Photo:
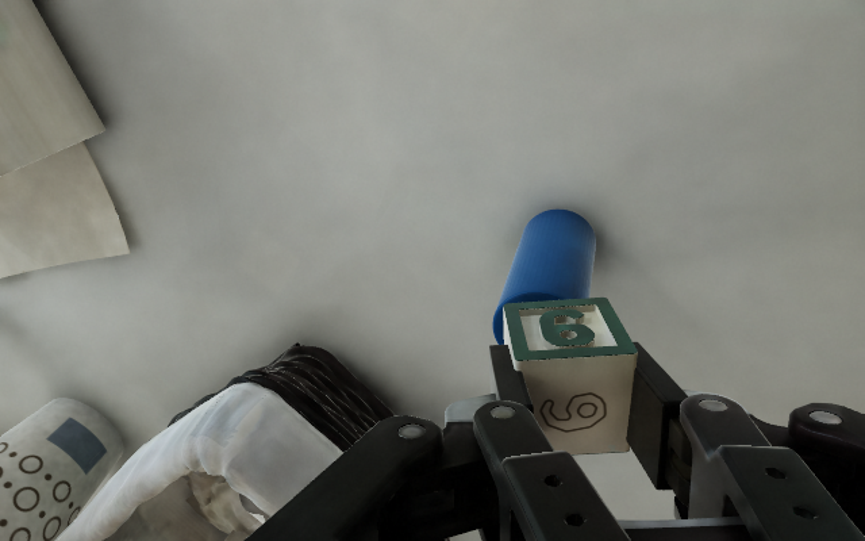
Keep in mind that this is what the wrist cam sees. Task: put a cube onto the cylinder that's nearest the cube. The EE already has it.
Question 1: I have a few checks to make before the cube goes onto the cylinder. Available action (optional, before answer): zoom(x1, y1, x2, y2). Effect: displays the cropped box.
zoom(410, 220, 670, 480)
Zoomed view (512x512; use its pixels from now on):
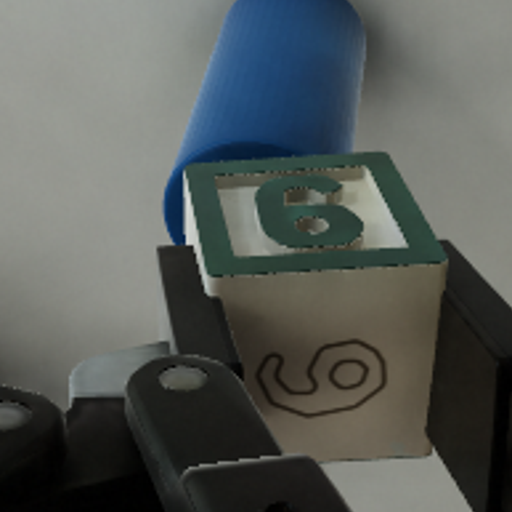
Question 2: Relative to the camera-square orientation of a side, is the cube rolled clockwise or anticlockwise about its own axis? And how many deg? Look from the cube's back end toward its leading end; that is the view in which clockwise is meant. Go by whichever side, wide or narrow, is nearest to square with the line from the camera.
Clockwise, 16.8°
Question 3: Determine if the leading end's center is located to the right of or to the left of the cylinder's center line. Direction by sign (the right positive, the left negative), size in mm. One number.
5.6
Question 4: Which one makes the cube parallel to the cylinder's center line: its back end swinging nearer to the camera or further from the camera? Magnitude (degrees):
Further, 9.1°
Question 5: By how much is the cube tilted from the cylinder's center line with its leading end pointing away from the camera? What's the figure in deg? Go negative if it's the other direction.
9.1
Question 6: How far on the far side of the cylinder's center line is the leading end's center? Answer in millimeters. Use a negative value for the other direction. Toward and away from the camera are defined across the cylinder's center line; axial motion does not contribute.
-2.2
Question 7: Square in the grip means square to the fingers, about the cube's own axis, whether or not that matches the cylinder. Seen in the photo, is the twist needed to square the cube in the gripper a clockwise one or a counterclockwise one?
It's a clockwise twist.
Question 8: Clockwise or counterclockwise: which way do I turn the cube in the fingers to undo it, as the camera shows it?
clockwise
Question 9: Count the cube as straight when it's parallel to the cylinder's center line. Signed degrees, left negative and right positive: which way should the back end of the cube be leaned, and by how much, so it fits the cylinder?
-15.2°
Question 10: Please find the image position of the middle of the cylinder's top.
(250, 219)
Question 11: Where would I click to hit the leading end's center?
(282, 246)
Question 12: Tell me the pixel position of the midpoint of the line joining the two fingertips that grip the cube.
(297, 311)
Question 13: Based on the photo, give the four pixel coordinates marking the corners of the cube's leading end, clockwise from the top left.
(181, 163), (386, 150), (377, 324), (186, 335)
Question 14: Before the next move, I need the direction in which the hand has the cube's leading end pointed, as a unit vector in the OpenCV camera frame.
[0.00, -0.41, 0.91]
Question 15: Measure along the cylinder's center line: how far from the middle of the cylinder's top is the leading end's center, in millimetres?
7.5 mm
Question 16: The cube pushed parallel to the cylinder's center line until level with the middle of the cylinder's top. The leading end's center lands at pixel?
(288, 216)
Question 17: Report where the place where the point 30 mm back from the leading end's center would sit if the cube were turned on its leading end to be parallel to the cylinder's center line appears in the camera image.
(257, 388)
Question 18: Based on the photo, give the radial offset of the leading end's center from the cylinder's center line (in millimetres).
6.0 mm
